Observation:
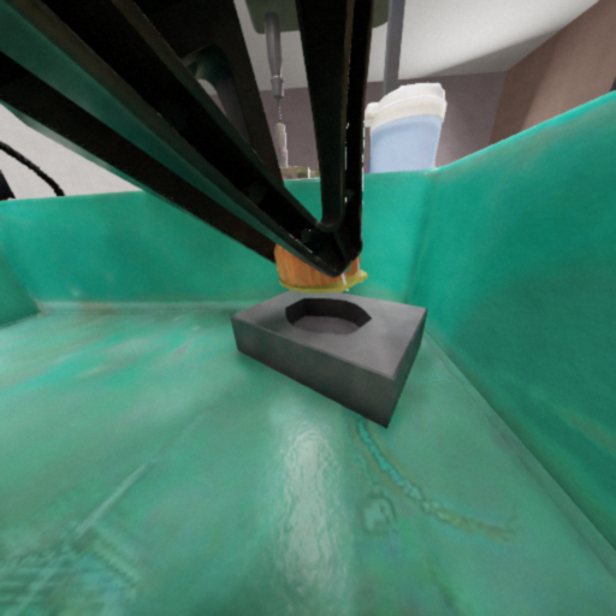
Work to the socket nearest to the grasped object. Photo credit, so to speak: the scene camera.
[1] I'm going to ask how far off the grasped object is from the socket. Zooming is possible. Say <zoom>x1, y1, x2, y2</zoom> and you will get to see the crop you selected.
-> <zoom>240, 240, 400, 400</zoom>
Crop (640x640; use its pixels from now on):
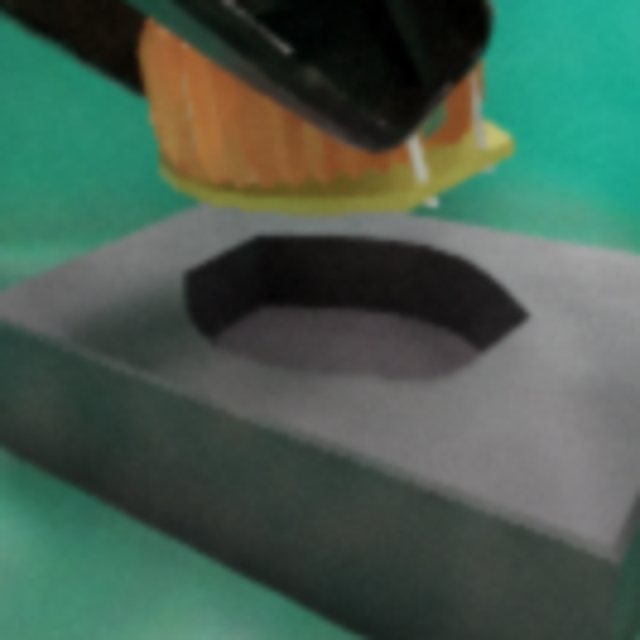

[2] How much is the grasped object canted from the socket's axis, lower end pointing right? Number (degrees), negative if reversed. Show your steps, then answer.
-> Lower end at (319, 160)
10 mm back along its center line: (306, 56)
If it were straight, that would be at (316, 55)
The difference has a component of 9.2 px left
At about 10.9 px/mm, that's 9.2 / 10.9 = 0.8 mm
Its back end leans asin(0.8 / 10) = 5° that way, so its lower end points right
=> 5

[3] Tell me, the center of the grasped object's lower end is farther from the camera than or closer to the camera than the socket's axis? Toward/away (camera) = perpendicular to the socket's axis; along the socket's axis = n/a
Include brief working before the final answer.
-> Lower end at (319, 160), socket at (343, 293)
Gap along the axis ≈ 13.2 mm
Pushed straight in, it lands at (322, 284)
Its miss has a component of 9.7 px farther from the camera
Scale that way ≈ 4.11 px/mm
Offset = 9.7 / 4.11 = 2.4 mm
=> Farther

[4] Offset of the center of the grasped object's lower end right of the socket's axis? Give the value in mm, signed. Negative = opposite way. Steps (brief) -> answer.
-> Lower end at (319, 160), socket at (343, 293)
Gap along the axis ≈ 13.2 mm
Pushed straight in, it lands at (322, 284)
Its miss has a component of 20.5 px left
Scale that way ≈ 9.83 px/mm
Offset = 20.5 / 9.83 = 2.1 mm
=> -2.1
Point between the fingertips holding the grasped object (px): (286, 77)
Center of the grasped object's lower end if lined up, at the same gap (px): (341, 166)
